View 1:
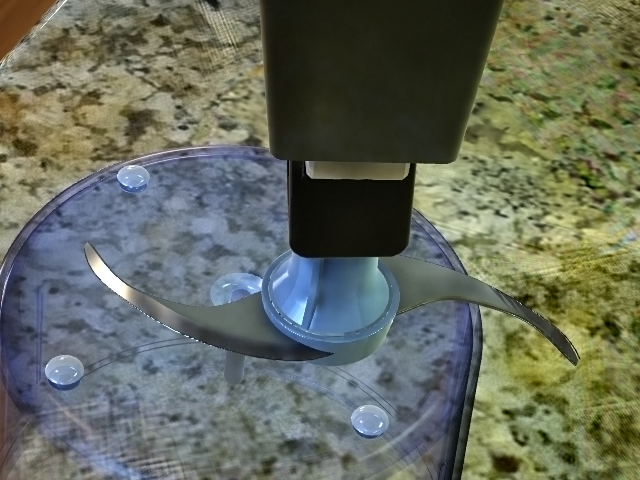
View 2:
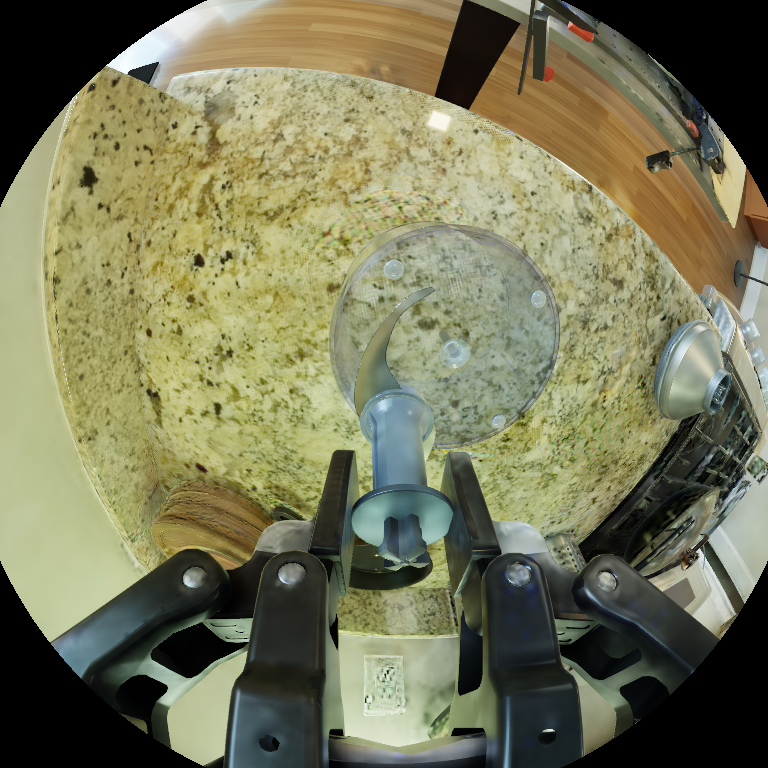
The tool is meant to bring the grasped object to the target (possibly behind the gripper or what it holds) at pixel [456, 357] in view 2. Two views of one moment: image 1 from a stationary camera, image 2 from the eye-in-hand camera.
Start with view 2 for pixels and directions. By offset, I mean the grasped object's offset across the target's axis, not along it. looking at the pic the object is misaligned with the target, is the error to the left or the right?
to the left
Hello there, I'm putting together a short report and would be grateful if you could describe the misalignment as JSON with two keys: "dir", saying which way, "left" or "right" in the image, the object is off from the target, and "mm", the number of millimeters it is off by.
{"dir": "left", "mm": 32.2}
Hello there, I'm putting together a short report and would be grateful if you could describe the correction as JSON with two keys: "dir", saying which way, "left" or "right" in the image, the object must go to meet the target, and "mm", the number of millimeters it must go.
{"dir": "right", "mm": 32.2}
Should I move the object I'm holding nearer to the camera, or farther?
I should move it nearer.
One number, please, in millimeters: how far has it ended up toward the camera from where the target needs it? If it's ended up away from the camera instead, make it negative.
-5.9 mm
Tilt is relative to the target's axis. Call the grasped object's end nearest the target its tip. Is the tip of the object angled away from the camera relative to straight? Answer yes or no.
yes
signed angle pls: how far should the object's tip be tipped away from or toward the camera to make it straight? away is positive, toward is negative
-2°
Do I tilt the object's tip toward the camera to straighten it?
Yes.
